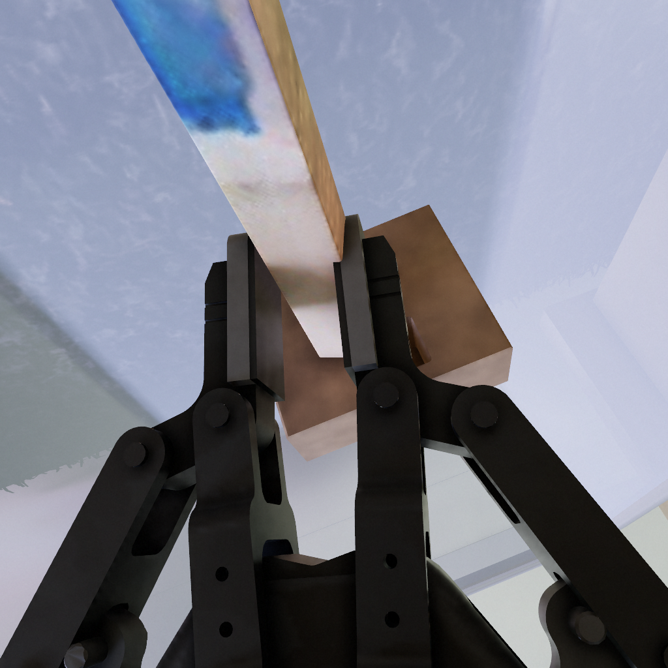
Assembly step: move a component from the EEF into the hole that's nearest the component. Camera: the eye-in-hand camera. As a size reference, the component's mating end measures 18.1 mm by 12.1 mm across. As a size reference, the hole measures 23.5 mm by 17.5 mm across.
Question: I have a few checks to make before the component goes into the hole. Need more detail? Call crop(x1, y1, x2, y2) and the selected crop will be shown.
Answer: crop(200, 120, 490, 410)
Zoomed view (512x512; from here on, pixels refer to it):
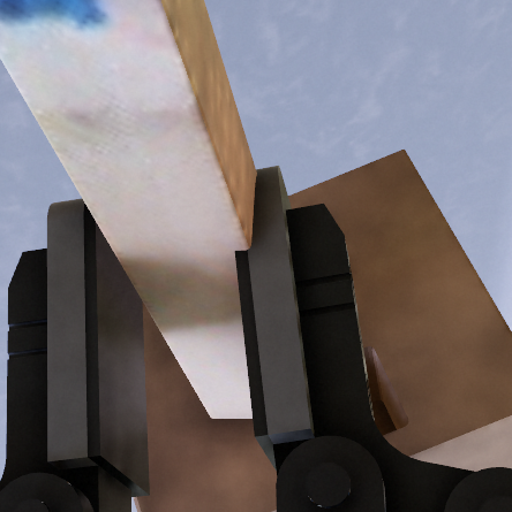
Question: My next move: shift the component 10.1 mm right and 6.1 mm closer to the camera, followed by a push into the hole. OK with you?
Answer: Not yet. Tilt the component's rear end 2.9° farther from the camera, pivoting on its leading end. Twist it 24.2° counterclockwise, as seen from its rear end. Then make that move, and slide it straight in.
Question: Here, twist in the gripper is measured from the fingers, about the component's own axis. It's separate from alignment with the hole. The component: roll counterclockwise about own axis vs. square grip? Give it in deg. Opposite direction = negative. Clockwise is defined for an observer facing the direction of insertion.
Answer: -8.2
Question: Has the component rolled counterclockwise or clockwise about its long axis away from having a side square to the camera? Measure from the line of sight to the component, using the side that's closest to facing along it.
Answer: Clockwise
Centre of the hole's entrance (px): (329, 408)
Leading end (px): (262, 389)
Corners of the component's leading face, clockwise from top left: (216, 359), (314, 358), (311, 420), (210, 420)
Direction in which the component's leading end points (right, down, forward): [0.20, 0.42, 0.89]
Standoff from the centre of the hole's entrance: 3.4 mm
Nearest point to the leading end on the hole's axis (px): (327, 399)
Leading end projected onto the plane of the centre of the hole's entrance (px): (266, 397)
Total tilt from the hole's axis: 2.9°
